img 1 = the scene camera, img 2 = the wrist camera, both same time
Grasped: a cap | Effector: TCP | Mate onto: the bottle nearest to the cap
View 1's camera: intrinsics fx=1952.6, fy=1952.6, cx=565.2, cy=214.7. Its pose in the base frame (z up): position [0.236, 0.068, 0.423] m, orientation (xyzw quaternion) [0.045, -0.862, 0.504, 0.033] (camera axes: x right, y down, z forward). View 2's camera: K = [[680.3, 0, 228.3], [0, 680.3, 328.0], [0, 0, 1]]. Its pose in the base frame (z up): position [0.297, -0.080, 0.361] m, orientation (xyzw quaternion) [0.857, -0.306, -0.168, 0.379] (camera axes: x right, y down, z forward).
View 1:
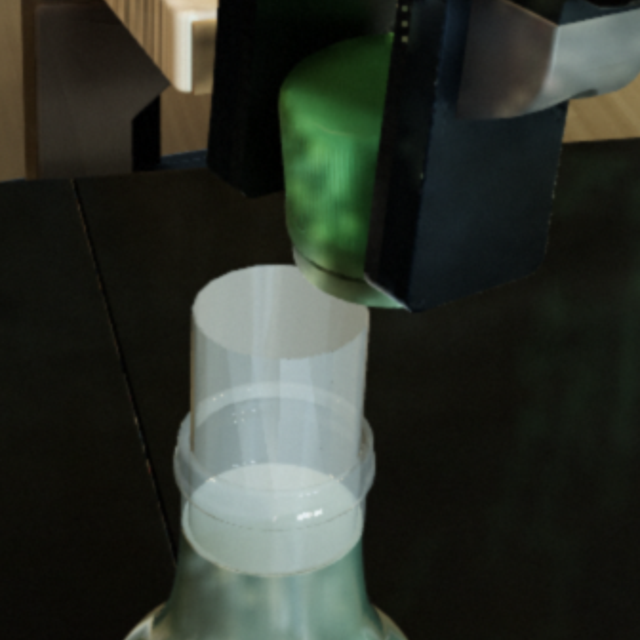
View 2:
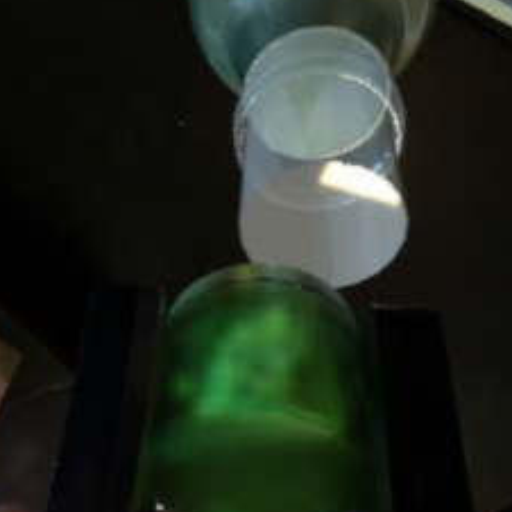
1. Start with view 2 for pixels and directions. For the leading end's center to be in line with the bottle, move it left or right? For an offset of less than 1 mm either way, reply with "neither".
right

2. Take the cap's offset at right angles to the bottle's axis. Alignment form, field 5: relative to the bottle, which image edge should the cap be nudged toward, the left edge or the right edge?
Right edge

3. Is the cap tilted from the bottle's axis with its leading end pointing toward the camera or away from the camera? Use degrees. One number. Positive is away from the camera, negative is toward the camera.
8

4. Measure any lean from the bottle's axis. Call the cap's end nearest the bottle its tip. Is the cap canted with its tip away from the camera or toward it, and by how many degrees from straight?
Tip away from the camera, 8°

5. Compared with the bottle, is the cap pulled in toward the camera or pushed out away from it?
Pushed out

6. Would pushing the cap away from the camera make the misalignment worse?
Yes
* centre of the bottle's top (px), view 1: (281, 309)
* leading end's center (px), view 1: (398, 245)
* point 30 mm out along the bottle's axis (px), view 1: (289, 83)
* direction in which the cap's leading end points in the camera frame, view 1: [-0.01, 0.82, 0.57]
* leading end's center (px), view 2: (260, 339)
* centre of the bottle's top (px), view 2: (322, 232)
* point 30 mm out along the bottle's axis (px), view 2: (333, 437)
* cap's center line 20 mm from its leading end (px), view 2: (257, 462)
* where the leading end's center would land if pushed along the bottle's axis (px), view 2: (261, 294)
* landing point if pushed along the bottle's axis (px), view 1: (394, 303)

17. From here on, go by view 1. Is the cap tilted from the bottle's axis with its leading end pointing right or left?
right
